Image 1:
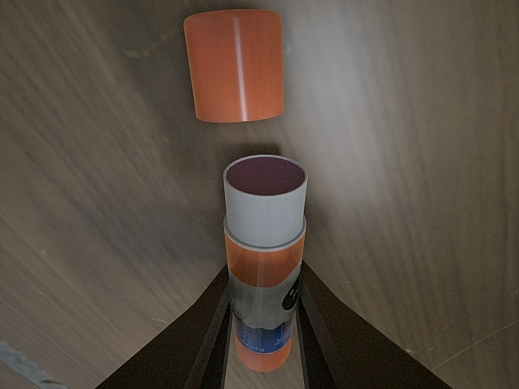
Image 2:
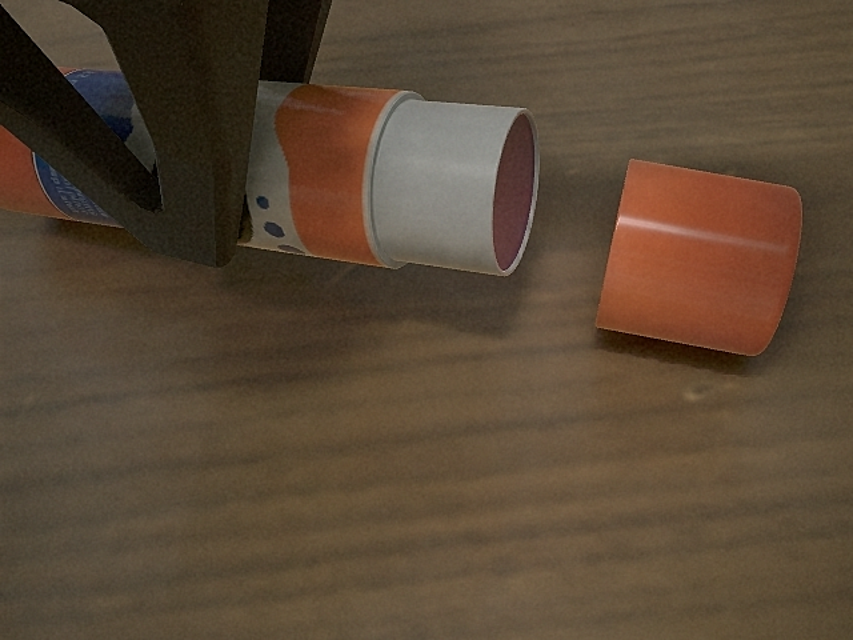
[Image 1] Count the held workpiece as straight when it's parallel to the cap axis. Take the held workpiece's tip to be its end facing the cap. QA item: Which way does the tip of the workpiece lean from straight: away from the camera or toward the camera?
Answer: The tip leans 8° toward the camera.

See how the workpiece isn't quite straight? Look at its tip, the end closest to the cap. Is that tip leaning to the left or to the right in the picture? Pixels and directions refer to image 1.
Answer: Right

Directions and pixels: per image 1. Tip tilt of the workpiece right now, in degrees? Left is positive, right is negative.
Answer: -3°

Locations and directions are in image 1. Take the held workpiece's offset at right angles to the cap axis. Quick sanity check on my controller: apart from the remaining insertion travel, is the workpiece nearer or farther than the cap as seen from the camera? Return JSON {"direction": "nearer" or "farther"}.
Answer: {"direction": "nearer"}

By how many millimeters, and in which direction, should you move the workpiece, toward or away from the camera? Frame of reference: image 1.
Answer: 14.6 mm away from the camera

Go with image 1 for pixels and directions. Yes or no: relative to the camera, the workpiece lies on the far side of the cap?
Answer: No

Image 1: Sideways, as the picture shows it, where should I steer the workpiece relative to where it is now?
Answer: Further left

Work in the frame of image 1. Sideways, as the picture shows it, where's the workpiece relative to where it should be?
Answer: Too far right
